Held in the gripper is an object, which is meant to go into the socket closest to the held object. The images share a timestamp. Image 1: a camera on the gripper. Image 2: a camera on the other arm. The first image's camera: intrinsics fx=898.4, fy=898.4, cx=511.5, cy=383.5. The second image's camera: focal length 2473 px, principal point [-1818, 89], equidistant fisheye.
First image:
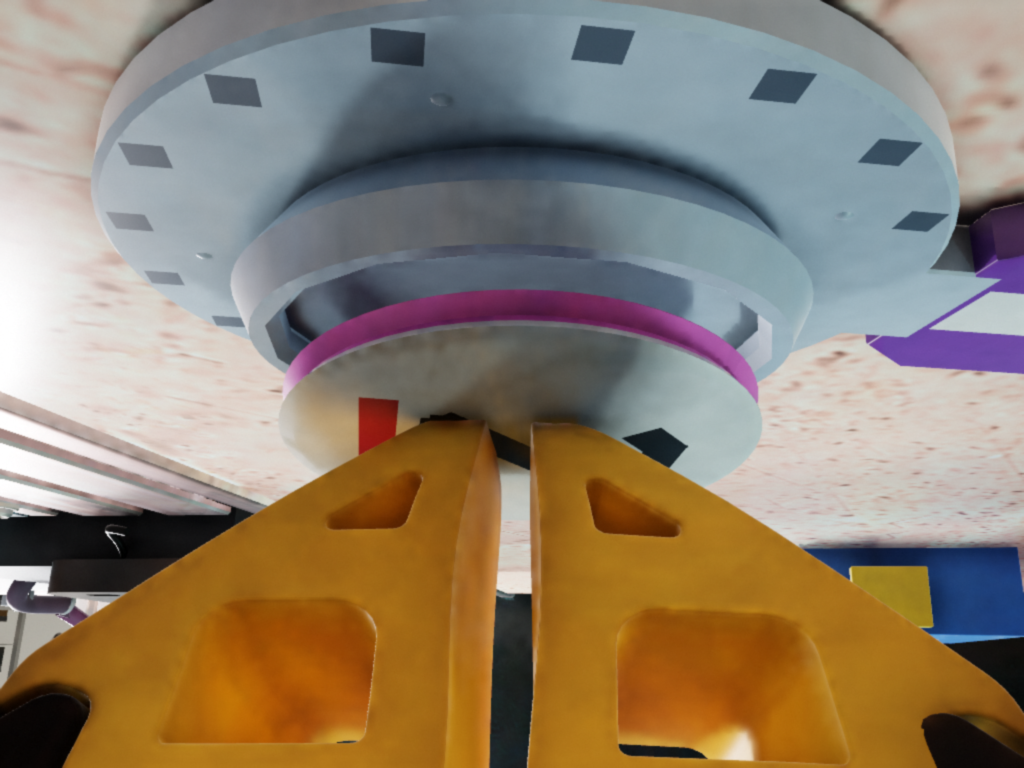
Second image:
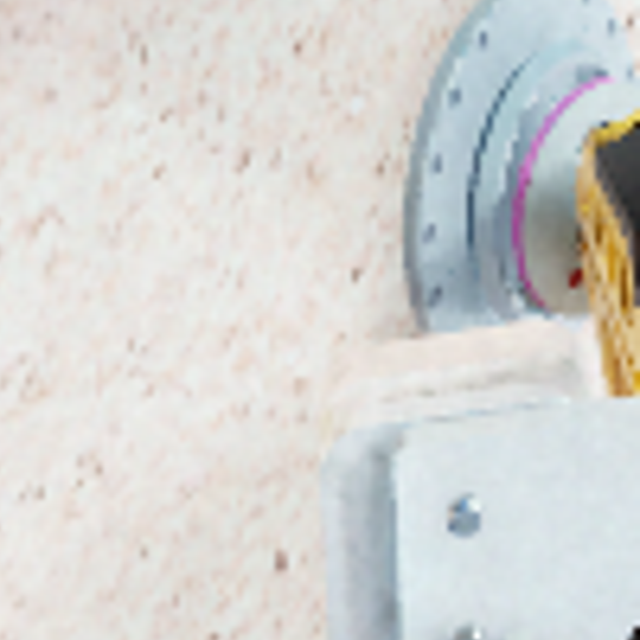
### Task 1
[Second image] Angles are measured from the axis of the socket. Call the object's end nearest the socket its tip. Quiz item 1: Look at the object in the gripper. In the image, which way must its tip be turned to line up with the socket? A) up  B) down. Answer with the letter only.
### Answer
B
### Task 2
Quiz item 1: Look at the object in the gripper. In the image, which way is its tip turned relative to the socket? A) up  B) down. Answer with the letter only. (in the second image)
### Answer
A
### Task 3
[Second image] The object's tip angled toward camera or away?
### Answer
away
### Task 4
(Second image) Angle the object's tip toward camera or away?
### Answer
toward
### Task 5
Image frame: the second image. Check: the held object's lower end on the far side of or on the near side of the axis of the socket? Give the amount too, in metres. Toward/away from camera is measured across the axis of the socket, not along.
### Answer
0.0004 m to the near side
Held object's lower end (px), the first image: [519, 411]
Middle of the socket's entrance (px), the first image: [519, 358]
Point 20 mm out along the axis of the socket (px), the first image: [514, 589]
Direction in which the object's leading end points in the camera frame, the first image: [0.01, -0.89, 0.45]
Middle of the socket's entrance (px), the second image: [568, 190]
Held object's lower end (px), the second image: [587, 196]
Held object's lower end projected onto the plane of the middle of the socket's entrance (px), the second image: [567, 191]
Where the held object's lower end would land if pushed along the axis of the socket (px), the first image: [521, 356]
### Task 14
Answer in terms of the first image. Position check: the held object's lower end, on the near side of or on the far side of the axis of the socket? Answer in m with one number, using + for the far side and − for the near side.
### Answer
-0.0004
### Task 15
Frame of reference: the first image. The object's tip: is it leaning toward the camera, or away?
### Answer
away
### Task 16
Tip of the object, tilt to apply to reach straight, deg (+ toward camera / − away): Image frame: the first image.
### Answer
10°
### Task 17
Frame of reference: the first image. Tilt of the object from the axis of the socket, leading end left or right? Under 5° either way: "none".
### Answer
none
